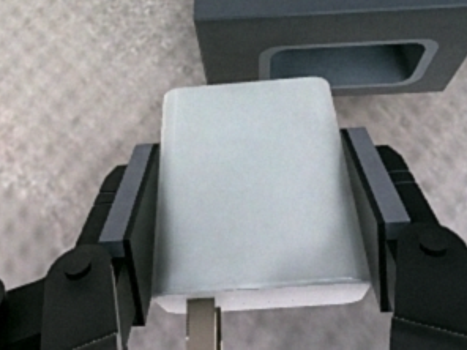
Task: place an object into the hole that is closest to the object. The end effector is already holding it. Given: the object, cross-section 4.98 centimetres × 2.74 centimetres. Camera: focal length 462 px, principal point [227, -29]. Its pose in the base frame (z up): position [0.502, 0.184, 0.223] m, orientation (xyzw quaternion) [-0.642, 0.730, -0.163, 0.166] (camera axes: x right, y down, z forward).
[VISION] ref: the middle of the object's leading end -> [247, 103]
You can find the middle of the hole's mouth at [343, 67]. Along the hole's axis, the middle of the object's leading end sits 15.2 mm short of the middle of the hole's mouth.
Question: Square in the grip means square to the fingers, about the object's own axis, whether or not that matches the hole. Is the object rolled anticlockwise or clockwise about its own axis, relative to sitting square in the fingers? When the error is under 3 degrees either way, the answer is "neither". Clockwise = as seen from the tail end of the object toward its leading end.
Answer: neither
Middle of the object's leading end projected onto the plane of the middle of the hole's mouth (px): [245, 60]
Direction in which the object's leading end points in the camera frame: [-0.04, -0.72, 0.70]
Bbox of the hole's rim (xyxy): [269, 41, 430, 89]
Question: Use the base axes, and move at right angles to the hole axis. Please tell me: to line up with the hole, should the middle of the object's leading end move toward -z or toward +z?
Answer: -z
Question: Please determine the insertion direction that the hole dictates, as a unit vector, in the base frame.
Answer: [0.97, -0.09, -0.22]
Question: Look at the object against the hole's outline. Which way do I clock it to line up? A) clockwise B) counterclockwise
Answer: A
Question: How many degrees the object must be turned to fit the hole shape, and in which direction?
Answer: 2° clockwise
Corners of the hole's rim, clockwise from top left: [270, 50], [430, 41], [408, 82], [269, 89]
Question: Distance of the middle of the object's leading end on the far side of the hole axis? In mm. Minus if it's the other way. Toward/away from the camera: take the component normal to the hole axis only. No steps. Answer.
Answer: -12.2
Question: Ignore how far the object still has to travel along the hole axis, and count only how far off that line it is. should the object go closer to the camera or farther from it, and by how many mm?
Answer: farther from the camera, 12.2 mm
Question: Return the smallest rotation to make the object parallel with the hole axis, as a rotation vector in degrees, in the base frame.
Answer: [-1, -4, -1]
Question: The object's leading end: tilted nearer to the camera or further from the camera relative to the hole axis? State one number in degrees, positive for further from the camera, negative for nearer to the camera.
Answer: 4
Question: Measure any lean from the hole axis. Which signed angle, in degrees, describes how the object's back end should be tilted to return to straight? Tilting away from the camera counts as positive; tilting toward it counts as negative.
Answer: +4°
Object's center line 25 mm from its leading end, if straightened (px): [252, 188]
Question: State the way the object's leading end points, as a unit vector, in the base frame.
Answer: [0.95, -0.07, -0.29]
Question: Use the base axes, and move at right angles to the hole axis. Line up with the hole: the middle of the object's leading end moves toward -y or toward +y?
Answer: -y
